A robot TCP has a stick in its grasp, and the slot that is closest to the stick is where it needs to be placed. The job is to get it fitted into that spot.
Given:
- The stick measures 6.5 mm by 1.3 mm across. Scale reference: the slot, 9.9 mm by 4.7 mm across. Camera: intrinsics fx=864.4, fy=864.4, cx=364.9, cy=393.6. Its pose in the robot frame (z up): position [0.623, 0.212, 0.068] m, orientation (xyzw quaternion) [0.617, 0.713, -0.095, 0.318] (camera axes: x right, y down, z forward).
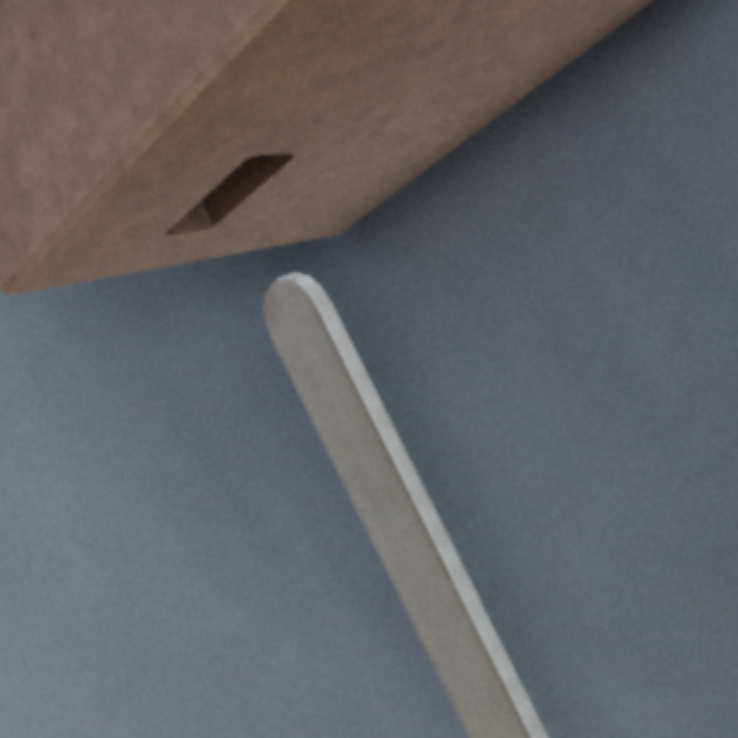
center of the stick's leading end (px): (279,279)
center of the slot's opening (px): (228,195)
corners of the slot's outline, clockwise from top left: (161,236), (249,155), (298,153), (210,229)
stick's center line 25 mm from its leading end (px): (460,643)
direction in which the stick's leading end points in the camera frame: [-0.45, -0.89, 0.02]
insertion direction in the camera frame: [-0.46, -0.89, 0.04]
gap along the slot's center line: 0.0073 m
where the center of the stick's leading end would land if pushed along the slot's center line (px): (226,176)
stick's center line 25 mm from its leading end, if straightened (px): (465,643)
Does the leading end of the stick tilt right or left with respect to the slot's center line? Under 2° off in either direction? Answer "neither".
neither
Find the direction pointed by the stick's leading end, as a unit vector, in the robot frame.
[-0.82, -0.58, 0.01]
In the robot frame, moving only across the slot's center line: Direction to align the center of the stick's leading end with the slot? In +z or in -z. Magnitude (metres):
-z, 0.0024 m
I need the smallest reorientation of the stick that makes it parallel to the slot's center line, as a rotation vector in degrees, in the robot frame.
[0, 0, 1]
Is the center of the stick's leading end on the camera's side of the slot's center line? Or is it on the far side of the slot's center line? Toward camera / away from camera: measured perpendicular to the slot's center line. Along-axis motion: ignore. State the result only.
camera's side
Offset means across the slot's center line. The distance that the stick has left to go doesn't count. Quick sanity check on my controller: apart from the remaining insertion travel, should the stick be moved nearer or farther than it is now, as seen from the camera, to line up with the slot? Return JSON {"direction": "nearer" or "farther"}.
{"direction": "farther"}
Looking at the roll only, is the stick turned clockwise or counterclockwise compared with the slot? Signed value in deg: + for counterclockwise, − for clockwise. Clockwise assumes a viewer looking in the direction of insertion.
+17
